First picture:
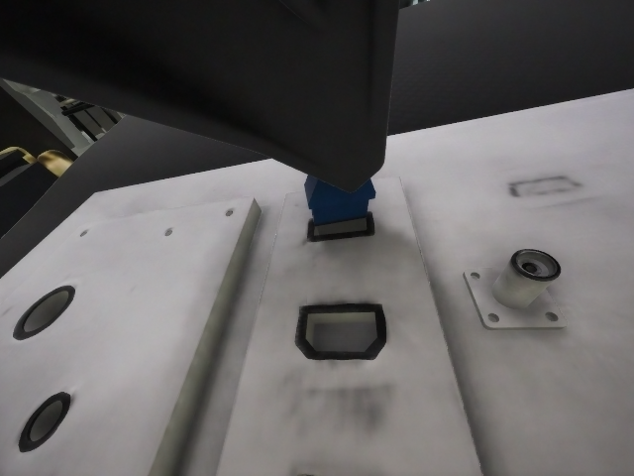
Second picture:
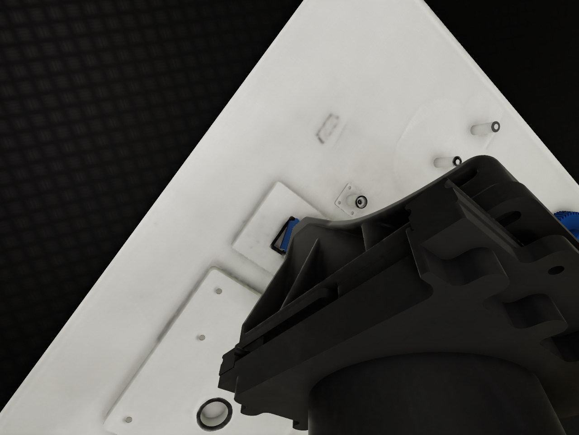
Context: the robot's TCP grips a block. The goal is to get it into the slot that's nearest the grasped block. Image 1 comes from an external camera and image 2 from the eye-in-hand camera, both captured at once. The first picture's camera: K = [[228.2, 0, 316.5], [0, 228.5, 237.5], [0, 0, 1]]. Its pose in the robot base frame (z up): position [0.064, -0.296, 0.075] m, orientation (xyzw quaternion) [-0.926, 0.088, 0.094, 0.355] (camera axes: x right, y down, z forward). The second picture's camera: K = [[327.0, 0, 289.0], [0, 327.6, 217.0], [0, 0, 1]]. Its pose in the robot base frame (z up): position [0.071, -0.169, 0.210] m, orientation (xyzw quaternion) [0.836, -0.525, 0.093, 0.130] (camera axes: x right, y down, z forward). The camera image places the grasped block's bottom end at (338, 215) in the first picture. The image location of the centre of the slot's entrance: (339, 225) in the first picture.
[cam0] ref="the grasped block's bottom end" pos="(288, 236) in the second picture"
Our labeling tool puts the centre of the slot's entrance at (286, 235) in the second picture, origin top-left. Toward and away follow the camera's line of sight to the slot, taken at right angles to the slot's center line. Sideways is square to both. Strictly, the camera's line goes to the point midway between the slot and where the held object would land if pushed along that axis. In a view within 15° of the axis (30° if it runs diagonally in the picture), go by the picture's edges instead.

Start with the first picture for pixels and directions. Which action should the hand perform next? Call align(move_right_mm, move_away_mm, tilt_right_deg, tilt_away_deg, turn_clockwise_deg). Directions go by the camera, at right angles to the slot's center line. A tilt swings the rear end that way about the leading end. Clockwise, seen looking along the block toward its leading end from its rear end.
align(-0.5, -0.5, -9, 6, 13)

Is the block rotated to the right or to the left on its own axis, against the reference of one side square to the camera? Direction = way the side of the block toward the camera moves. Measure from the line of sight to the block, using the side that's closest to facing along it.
Right
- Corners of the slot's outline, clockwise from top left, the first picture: (314, 221), (365, 215), (366, 230), (313, 235)
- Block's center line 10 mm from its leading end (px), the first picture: (338, 194)
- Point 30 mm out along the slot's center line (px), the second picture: (302, 245)
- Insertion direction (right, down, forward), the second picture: [-0.29, -0.12, 0.95]
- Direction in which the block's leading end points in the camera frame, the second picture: [-0.44, -0.01, 0.90]
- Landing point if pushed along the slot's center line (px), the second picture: (286, 234)
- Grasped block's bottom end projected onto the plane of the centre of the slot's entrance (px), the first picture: (340, 224)
